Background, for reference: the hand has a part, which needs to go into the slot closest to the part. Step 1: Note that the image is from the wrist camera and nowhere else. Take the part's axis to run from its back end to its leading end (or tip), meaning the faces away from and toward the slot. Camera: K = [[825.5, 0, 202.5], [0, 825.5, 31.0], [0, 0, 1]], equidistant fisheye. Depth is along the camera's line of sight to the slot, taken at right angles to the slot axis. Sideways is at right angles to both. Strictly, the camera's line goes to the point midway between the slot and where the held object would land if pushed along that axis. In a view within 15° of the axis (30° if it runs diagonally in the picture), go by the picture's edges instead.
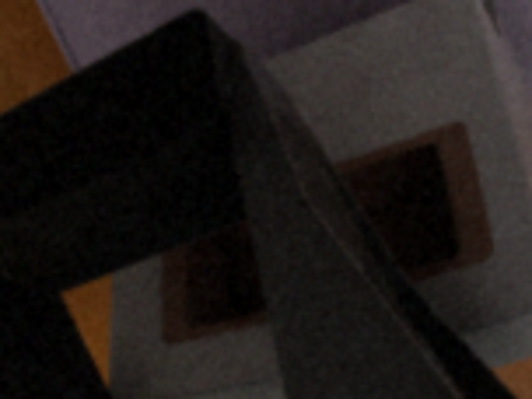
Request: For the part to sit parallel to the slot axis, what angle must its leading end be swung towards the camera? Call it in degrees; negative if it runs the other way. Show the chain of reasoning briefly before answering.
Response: If it were straight, the part would be seen about 44° from end-on
It's seen about 44° from end-on
Its back end leans 44 - 44 = 0°
So: 0

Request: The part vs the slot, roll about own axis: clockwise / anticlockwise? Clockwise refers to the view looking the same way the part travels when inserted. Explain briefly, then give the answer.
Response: Across its leading end, its midline runs from (48, 251) to (300, 140)
Matched to the slot, that would run from (49, 239) to (302, 153)
So it's rolled about 5° anticlockwise
So: Anticlockwise

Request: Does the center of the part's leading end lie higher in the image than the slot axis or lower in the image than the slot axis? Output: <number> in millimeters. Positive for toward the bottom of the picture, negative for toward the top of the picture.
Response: +9.3

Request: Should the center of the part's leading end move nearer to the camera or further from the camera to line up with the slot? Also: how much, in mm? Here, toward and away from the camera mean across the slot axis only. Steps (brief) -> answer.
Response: Leading end at (164, 201), slot at (309, 240)
Gap along the axis ≈ 25.9 mm
Pushed straight in, it lands at (245, 256)
Its miss has a component of 42.1 px further from the camera
Scale that way ≈ 4.43 px/mm
Offset = 42.1 / 4.43 = 9.5 mm
So: 9.5 mm nearer

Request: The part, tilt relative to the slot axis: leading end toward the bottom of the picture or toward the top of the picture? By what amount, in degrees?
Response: 1° up
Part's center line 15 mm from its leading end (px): (105, 162)
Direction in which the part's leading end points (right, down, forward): [0.55, 0.53, 0.65]
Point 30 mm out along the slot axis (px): (220, 170)
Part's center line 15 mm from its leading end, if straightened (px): (106, 161)
